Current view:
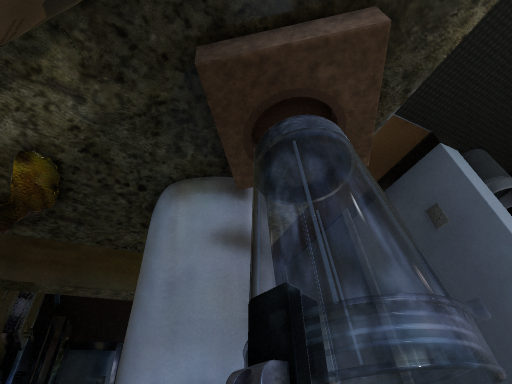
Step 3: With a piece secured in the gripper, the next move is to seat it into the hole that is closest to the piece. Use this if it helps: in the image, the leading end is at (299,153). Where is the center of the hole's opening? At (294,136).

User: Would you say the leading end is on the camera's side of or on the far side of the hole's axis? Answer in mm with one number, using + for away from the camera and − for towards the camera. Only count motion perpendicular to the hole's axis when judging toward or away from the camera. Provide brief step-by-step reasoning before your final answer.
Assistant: Leading end at (299,153), hole at (294,136)
Gap along the axis ≈ 41.6 mm
Pushed straight in, it lands at (290,122)
Its miss has a component of 14.8 px towards the camera
Scale that way ≈ 0.89 px/mm
Offset = 14.8 / 0.89 = 16.6 mm
Answer: -16.6

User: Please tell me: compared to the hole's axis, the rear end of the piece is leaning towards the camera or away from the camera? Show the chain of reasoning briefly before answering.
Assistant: If it were straight, the piece would be seen about 43° from end-on
It's seen about 40° from end-on
Its rear end leans 43 - 40 = 3° towards the camera, so its leading end points away from the camera
Answer: Towards

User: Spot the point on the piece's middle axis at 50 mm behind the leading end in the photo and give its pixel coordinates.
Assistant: (312,200)

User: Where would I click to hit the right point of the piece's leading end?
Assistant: (344,140)

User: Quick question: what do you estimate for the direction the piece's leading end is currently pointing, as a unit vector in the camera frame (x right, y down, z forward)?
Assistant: [-0.07, -0.71, 0.70]

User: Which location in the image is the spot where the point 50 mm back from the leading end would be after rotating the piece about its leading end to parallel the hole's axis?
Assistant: (313,202)

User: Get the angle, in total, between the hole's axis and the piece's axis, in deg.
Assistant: 3°
